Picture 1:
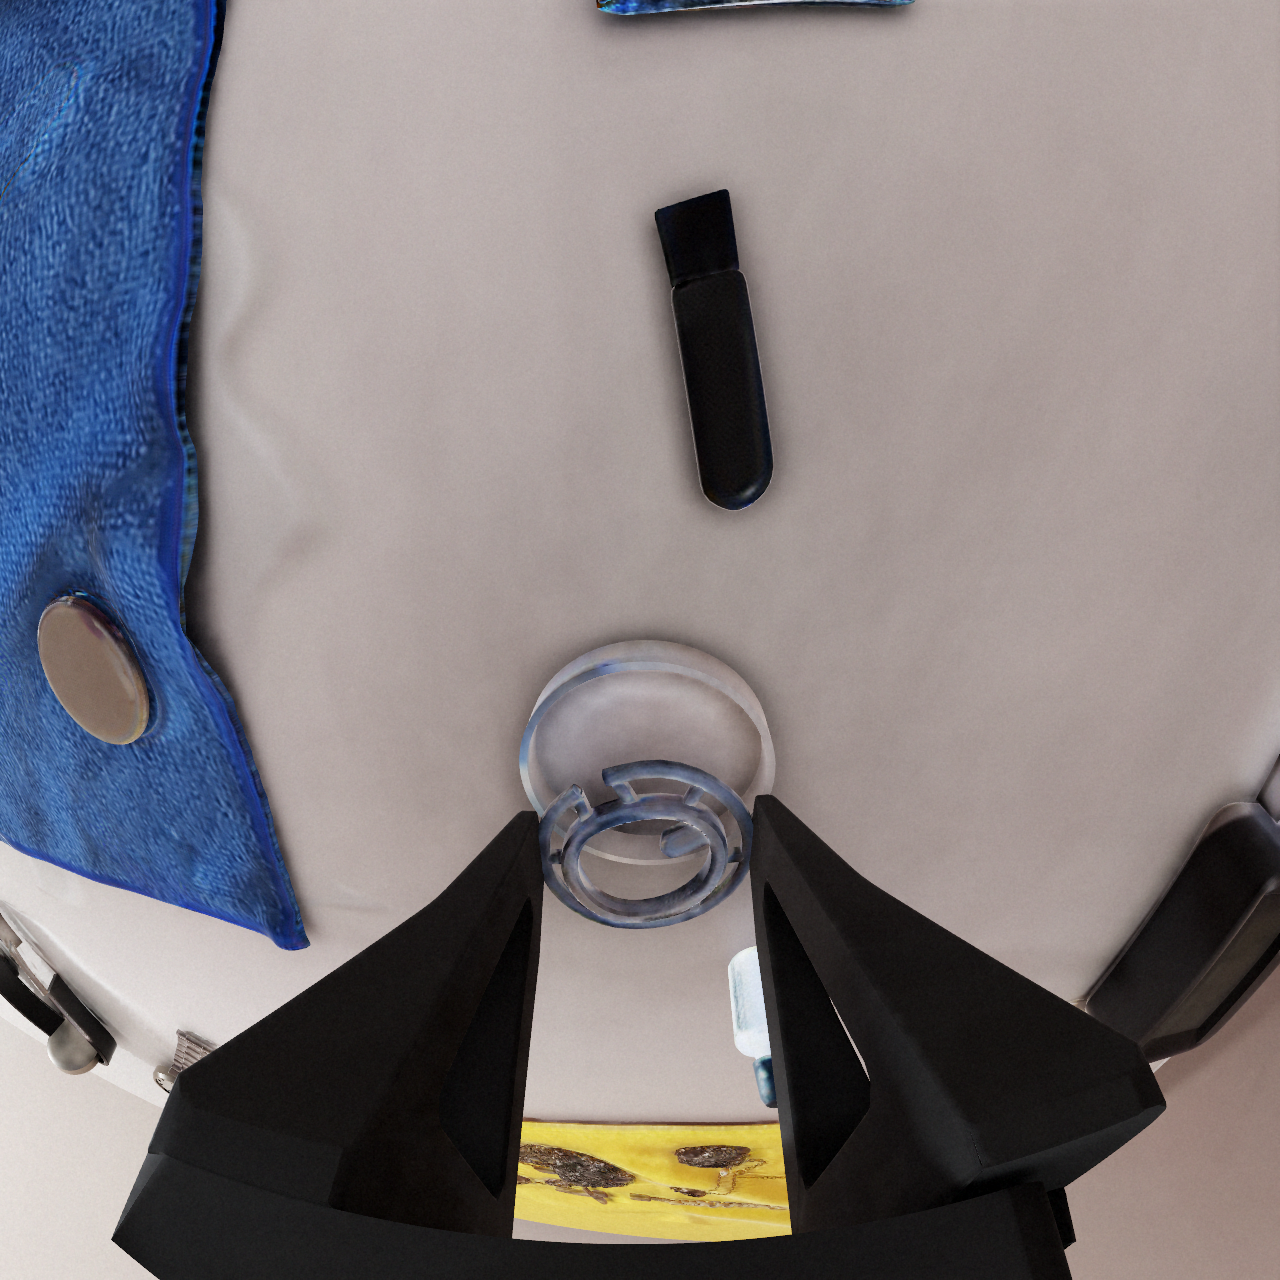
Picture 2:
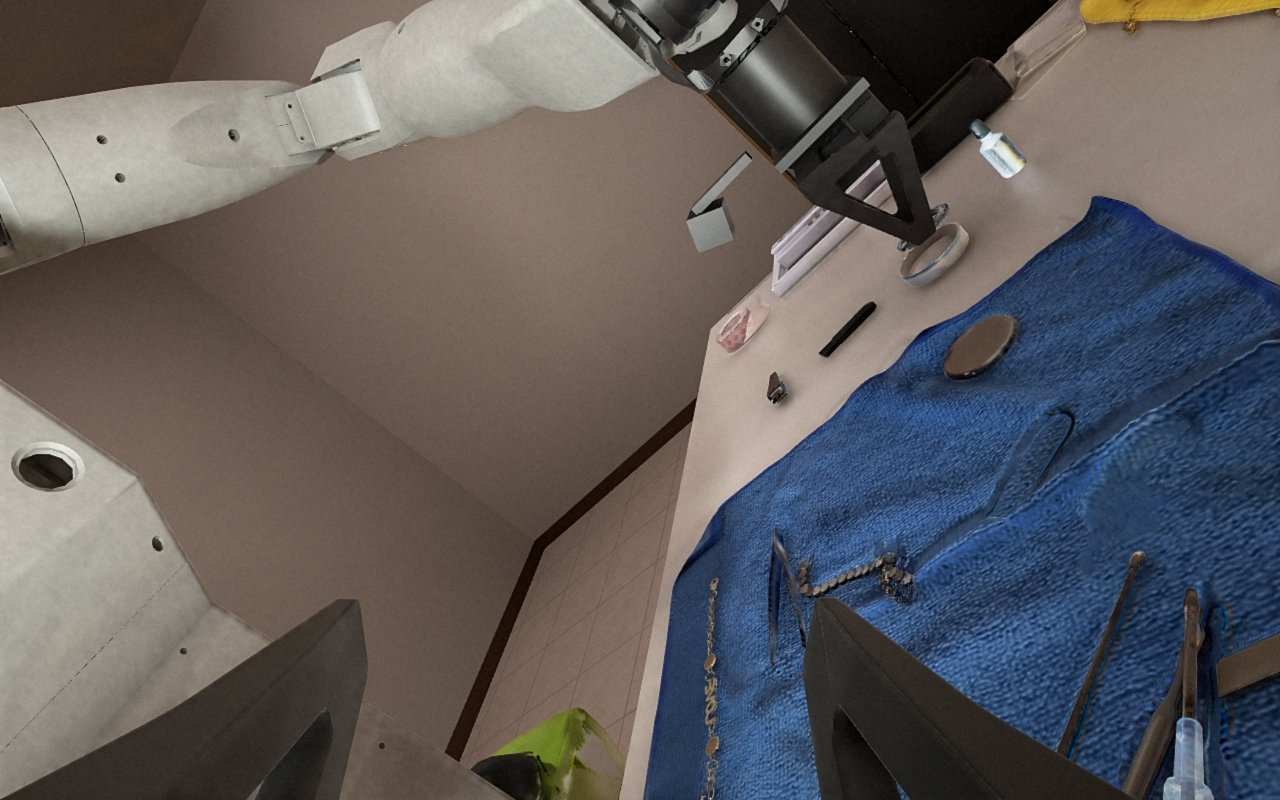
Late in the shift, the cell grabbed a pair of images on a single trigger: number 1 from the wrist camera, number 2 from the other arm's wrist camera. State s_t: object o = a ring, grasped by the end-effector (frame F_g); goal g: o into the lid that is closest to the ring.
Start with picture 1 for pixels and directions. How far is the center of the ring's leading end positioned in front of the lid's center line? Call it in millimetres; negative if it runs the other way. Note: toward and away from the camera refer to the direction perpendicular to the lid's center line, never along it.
-7.0

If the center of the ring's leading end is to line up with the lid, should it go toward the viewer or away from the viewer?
Toward

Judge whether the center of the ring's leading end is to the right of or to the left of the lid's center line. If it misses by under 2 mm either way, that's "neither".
neither

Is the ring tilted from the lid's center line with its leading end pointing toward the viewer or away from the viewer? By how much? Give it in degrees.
1° away

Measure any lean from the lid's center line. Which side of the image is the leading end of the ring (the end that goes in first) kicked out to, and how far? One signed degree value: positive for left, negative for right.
3°
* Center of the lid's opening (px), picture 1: x=646, y=775
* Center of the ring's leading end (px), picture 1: x=641, y=848
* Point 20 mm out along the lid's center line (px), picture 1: x=642, y=850
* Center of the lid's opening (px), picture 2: x=928, y=250
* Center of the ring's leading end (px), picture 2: x=924, y=229
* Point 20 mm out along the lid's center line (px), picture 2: x=907, y=229
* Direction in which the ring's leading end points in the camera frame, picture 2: [0.75, 0.64, 0.17]
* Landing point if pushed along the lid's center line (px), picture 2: x=937, y=242
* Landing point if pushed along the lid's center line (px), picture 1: x=644, y=803

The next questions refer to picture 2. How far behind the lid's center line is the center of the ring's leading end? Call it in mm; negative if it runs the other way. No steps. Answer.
-0.4

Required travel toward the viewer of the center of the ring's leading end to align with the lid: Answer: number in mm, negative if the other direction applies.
-0.4

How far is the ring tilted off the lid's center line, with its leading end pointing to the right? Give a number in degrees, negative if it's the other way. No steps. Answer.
1

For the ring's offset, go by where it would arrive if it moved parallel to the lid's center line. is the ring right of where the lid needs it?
yes
